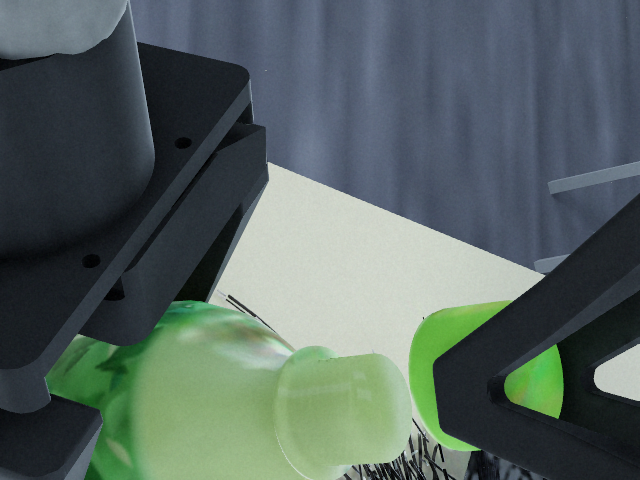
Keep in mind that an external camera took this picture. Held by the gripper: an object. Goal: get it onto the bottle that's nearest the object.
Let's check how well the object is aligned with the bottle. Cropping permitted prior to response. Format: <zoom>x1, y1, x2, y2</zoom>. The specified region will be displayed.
<zoom>260, 210, 530, 480</zoom>
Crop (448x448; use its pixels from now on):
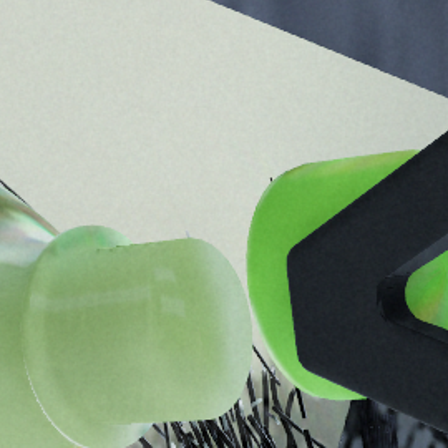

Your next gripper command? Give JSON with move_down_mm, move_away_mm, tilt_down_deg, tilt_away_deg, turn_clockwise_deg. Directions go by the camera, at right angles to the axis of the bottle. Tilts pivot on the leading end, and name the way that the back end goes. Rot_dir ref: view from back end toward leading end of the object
{"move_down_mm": 4.2, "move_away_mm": 0.2, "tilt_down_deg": 1, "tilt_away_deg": 1, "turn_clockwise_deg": 0}
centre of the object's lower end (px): [317, 281]
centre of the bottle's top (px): [199, 328]
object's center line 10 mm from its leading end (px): [382, 272]
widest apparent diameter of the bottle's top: 183 px
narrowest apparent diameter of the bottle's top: 110 px
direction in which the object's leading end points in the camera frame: [-0.74, 0.19, 0.64]
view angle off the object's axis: 55 degrees
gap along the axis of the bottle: 19.7 mm
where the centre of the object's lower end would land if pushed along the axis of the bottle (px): [195, 296]
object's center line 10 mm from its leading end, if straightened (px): [383, 274]
